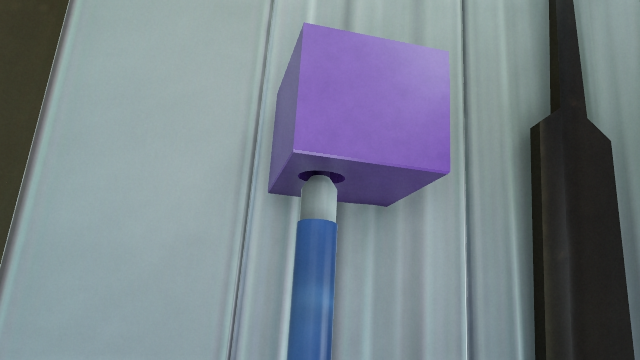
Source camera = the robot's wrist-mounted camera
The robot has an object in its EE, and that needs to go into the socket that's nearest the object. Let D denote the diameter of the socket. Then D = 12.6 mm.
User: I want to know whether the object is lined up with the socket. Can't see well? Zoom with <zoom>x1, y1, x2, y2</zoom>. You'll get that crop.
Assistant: <zoom>230, 140, 410, 320</zoom>
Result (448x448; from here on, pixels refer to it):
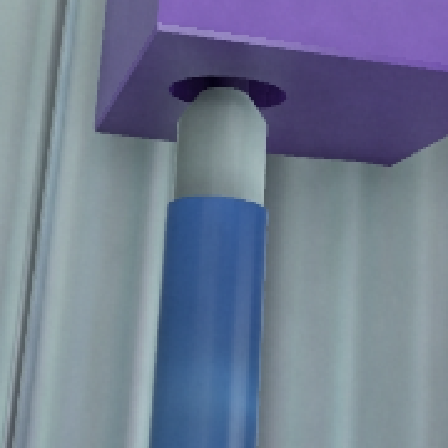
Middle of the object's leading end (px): x=224, y=95
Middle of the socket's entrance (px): x=227, y=93
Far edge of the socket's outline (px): x=226, y=109
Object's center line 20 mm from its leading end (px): x=212, y=289
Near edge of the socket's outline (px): x=229, y=76
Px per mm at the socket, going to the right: 9.3
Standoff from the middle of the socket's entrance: 2.1 mm
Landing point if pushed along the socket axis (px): x=225, y=75
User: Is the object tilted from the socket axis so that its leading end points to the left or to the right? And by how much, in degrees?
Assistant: 0.4° left
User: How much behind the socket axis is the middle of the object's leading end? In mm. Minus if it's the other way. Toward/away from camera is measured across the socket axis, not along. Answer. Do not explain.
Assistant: -6.4
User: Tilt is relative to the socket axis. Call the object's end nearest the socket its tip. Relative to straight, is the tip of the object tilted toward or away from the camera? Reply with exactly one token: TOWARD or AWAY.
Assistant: AWAY
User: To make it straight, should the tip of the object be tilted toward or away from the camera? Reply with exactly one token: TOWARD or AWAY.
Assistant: TOWARD
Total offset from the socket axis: 6.4 mm
